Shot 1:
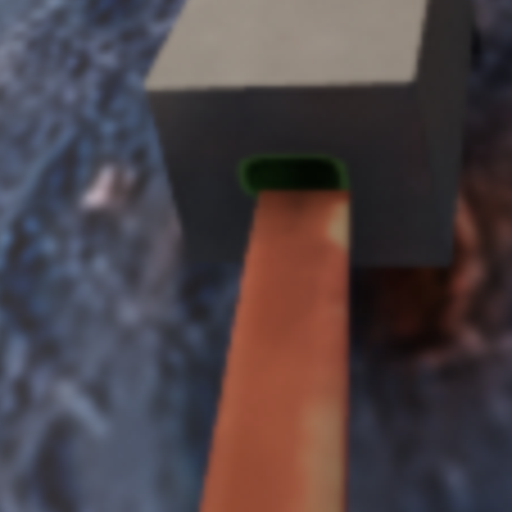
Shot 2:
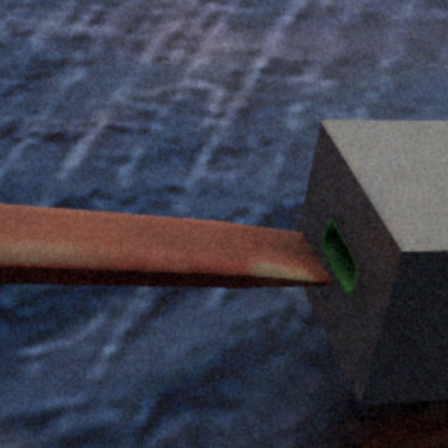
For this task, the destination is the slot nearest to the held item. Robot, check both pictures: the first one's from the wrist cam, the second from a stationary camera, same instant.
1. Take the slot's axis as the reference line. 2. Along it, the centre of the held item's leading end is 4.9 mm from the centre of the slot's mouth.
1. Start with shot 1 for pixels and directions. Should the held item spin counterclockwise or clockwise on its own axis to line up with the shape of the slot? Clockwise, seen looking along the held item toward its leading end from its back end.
counterclockwise

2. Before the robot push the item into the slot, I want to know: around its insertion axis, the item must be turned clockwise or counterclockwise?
Counterclockwise

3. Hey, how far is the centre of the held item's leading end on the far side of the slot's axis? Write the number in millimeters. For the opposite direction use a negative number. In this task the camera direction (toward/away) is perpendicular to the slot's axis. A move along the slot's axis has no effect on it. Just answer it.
-3.0

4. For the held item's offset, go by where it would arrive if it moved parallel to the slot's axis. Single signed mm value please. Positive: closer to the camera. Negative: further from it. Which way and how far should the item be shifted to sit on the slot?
-3.0

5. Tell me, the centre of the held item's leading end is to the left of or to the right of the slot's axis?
right

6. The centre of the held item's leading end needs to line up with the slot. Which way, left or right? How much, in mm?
left, 1.8 mm

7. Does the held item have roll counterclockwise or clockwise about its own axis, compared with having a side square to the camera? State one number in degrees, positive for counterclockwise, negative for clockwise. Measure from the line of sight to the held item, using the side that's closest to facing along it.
8.8

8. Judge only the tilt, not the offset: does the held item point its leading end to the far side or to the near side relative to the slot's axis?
far side

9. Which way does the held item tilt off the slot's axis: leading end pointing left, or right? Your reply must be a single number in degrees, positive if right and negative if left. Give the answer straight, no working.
-4.5
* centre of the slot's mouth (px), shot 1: [292, 177]
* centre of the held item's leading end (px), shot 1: [304, 193]
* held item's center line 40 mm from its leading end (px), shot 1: [275, 460]
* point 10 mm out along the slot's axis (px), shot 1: [274, 242]
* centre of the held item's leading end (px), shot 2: [316, 258]
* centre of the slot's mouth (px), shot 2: [339, 257]
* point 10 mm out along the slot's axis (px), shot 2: [272, 259]
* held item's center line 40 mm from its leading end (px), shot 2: [42, 245]
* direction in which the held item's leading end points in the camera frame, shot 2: [0.82, 0.04, 0.57]
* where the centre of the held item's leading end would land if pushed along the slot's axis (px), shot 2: [348, 257]
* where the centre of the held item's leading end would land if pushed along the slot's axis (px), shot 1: [312, 163]

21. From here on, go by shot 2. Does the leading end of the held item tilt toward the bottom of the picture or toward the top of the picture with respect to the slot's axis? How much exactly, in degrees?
down, 3.6 degrees

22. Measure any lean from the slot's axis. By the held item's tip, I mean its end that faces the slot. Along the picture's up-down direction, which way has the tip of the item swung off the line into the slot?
Downward

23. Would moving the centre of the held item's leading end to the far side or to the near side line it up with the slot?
far side

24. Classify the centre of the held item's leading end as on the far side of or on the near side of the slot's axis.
near side
